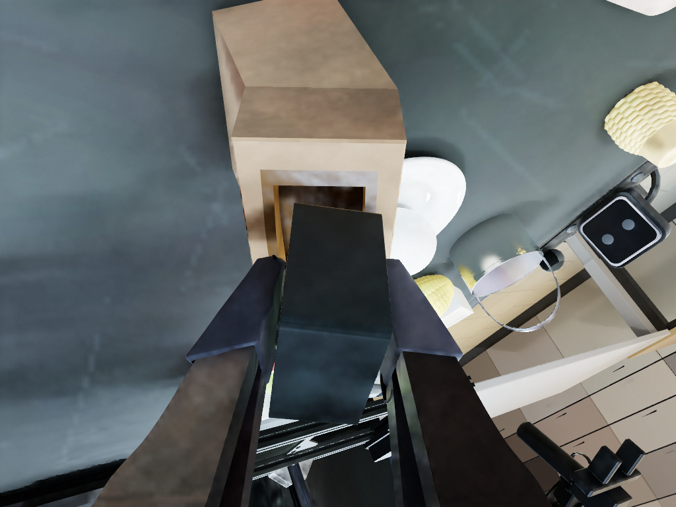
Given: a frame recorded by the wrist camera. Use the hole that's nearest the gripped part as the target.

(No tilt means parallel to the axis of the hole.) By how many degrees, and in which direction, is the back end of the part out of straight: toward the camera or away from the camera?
3°, toward the camera

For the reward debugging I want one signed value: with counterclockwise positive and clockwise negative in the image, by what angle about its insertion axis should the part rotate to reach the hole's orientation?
8°

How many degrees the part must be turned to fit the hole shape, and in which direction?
8° counterclockwise

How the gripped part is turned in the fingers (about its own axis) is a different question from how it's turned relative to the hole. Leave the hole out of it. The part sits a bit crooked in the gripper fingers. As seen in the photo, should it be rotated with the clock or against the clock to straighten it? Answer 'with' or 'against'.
against

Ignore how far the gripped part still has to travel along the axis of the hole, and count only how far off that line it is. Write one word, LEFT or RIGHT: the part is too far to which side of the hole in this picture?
RIGHT

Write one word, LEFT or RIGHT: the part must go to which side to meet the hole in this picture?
LEFT

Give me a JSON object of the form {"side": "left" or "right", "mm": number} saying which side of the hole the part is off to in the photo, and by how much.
{"side": "right", "mm": 2}

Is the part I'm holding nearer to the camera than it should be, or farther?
It's farther than it should be.

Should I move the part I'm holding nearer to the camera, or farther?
I should move it nearer.
